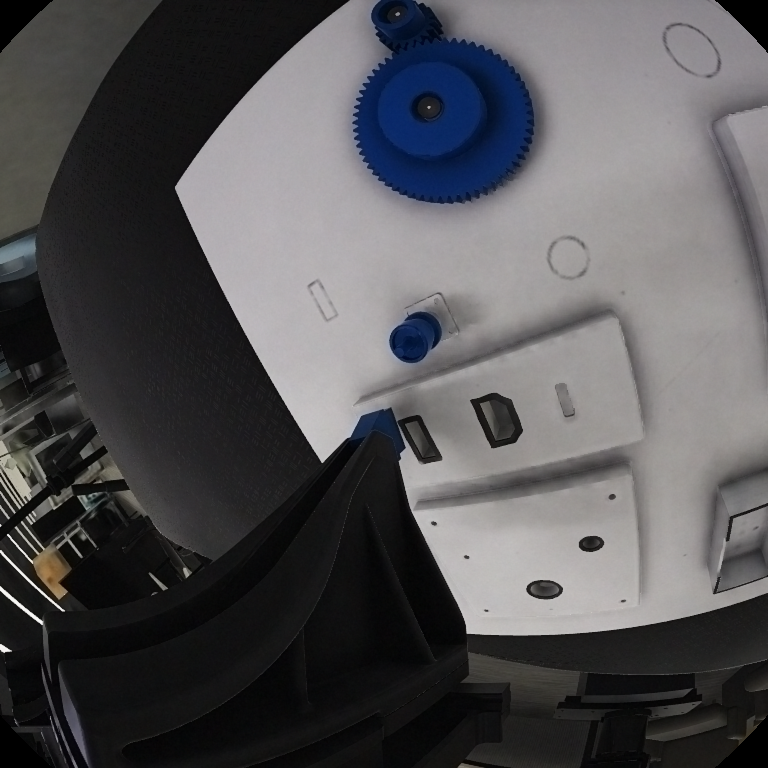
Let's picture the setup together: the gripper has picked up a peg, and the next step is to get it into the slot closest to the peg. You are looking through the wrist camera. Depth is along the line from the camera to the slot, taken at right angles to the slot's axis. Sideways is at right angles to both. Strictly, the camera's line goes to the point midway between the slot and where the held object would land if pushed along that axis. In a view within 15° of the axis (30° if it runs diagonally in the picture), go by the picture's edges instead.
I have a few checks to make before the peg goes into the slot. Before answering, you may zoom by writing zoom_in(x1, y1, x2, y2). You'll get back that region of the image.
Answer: zoom_in(320, 350, 470, 500)
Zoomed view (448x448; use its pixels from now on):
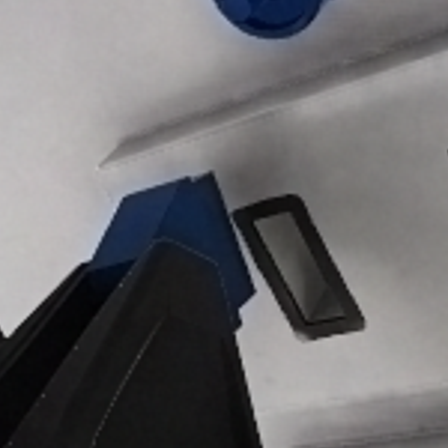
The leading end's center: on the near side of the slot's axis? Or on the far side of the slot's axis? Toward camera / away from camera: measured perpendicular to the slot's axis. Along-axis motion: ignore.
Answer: near side
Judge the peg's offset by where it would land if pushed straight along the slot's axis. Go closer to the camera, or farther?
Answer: Farther.
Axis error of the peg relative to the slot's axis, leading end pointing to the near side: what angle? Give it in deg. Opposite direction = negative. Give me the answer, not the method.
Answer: -14
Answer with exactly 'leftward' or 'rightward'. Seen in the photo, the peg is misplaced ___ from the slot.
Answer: leftward
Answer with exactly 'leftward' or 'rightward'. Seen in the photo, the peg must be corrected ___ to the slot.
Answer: rightward
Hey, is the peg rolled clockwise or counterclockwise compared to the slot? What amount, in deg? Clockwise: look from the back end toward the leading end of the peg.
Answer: 2 deg clockwise
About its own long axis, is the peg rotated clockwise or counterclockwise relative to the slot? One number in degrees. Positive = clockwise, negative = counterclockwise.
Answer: +2
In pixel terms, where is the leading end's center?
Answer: (215, 238)
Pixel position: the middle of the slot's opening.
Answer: (298, 270)
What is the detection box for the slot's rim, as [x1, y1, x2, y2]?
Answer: [248, 210, 347, 326]
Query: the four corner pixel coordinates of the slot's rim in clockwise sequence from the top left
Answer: (248, 221), (291, 210), (347, 318), (305, 326)
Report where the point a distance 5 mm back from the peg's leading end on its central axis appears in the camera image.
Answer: (200, 248)
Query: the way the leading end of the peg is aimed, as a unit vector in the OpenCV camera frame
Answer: [0.42, -0.18, 0.89]
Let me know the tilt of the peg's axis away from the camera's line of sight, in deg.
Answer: 30
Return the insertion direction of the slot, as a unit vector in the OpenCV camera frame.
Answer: [0.42, -0.43, 0.80]
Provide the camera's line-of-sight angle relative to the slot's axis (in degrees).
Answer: 41
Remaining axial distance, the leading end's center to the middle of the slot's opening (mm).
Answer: 7 mm
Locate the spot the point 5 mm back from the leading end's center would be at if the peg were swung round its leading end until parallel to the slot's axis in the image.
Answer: (200, 257)
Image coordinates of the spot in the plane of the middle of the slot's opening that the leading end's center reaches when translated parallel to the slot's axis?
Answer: (235, 210)
